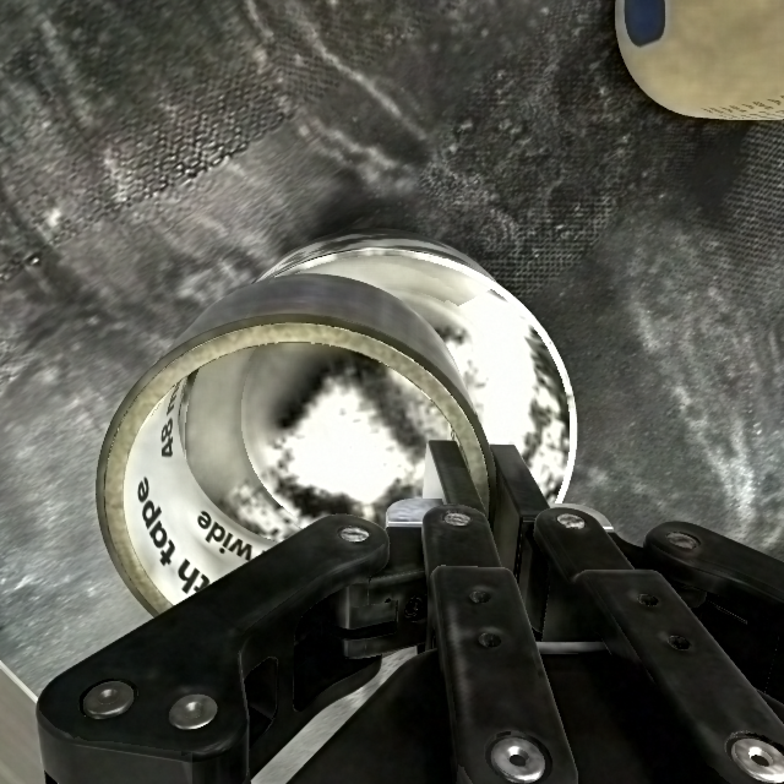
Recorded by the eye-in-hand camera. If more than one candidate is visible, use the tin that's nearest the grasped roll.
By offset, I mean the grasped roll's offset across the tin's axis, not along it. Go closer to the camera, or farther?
Farther.

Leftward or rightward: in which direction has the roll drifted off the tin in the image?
Leftward

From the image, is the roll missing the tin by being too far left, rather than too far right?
Yes
